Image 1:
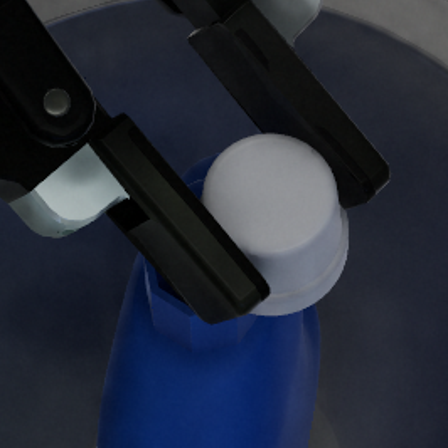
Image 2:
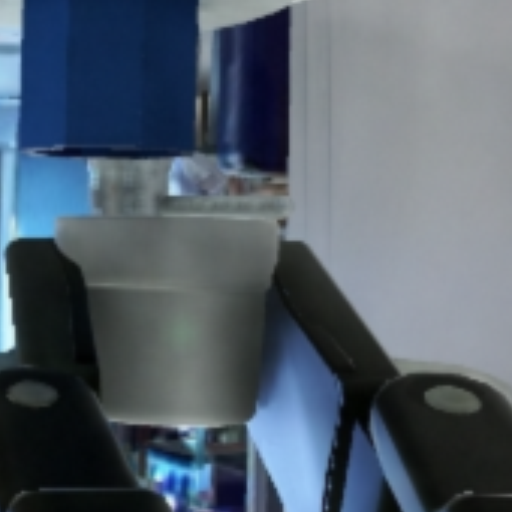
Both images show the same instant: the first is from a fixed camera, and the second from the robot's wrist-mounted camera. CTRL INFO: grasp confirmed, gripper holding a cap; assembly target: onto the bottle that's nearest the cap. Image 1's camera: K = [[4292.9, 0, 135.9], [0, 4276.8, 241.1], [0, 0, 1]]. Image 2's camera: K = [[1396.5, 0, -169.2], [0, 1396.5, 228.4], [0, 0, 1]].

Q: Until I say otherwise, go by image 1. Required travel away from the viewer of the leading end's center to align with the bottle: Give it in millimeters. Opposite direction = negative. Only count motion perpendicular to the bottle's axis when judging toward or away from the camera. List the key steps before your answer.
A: Image 1: leading end at [270, 244], bottle at [202, 259]
Image 2: leading end at [164, 218], bottle at [107, 154]
Let g be the gap along the axis, d the offset away from image 1's camera, and s the offset to the right in image 1
s ≈ 11.3 mm
In image 1 it looks 1.9 mm out along the axis: 0.36 g + 0.93 d - 0.02 s = 1.9
In image 2 it looks 7.5 mm out along the axis: 1.0 g - 0.05 d + 0.06 s = 7.5
Solving: g = 6.8 mm, d = -0.3 mm
Answer: 0.3
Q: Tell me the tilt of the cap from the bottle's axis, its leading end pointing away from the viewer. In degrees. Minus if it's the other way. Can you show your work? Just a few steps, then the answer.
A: Leading end at [270, 244]
20 mm back along its center line: [269, 199]
If it were straight, that would be at [269, 198]
The difference has a component of 0.9 px toward the viewer
At about 5.78 px/mm, that's 0.9 / 5.78 = 0.2 mm
Its rear end leans asin(0.2 / 20) = 1° that way, so its leading end points away from the viewer
Answer: 1
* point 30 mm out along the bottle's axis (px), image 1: [198, 191]
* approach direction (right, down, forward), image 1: [0.04, 0.37, 0.93]
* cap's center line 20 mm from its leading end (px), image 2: [160, 390]
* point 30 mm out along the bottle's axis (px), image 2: [102, 423]
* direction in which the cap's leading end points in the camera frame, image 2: [0.03, -1.00, 0.01]
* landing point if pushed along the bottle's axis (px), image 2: [165, 160]
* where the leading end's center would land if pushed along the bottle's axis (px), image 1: [270, 259]
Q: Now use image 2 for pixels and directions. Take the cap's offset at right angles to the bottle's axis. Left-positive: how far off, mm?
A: -6.6 mm
